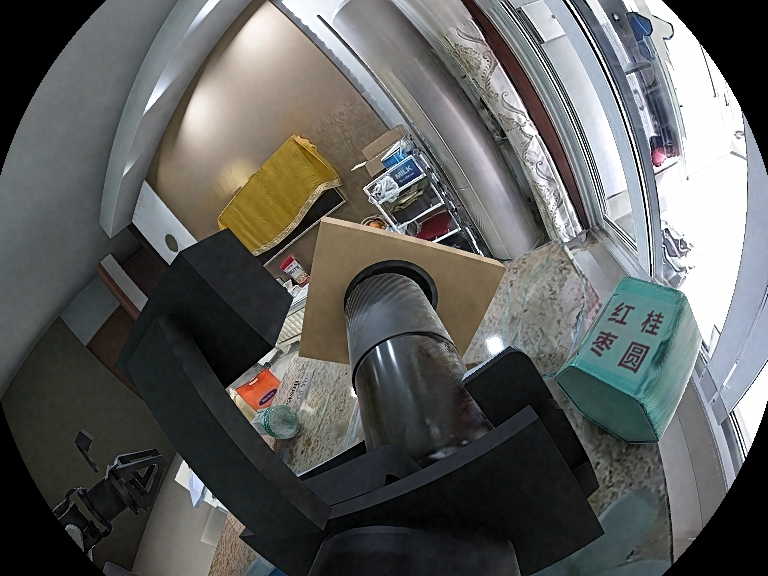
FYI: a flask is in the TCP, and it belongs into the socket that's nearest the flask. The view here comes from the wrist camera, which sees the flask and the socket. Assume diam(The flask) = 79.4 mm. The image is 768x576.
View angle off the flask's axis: 30.8 degrees
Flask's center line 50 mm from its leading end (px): [396, 341]

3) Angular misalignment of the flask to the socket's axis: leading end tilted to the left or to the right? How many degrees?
Left, 2.9 degrees
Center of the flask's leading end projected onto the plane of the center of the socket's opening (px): [385, 305]
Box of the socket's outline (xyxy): [349, 265, 432, 337]
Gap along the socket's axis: 10.8 mm
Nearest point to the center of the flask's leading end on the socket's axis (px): [393, 310]
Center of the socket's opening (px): [391, 304]

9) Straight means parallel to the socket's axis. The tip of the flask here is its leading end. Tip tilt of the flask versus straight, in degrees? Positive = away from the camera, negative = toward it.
+2.3°

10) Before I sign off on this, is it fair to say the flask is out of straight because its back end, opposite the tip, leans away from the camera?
No
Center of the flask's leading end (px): [386, 311]
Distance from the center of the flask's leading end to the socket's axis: 6.6 mm
